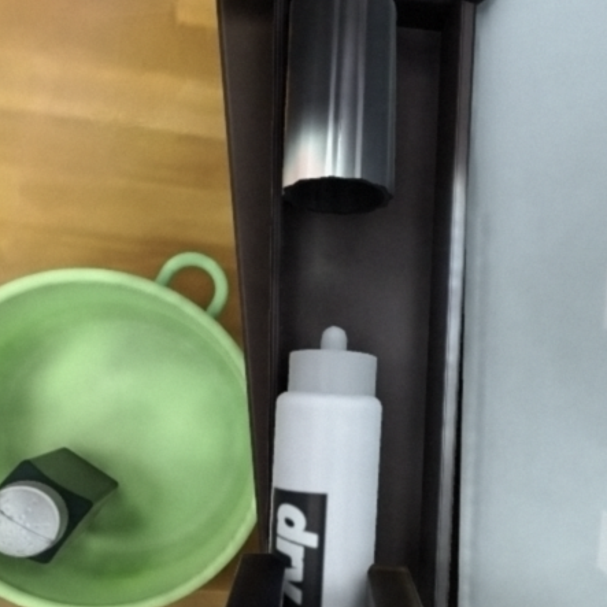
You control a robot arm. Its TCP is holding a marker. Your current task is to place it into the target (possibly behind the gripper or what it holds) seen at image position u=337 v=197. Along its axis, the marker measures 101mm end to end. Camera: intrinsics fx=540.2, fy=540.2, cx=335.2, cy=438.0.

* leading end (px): [335, 326]
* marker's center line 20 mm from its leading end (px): [328, 446]
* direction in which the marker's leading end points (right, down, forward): [0.05, -1.00, -0.01]
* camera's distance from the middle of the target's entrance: 9.8 cm
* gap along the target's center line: 0.021 m
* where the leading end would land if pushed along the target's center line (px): [339, 193]
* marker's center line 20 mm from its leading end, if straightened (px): [331, 445]

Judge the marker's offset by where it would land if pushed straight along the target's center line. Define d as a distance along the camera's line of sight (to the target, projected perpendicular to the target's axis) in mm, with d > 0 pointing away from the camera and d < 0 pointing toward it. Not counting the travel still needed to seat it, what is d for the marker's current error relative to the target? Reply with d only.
-2

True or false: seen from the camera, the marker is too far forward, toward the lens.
True

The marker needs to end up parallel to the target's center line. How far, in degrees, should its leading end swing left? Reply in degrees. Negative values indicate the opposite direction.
1

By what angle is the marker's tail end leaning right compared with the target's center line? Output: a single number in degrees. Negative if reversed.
-1

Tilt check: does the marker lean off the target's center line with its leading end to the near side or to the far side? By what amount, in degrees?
5° to the far side

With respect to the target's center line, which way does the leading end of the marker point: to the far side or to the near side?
far side
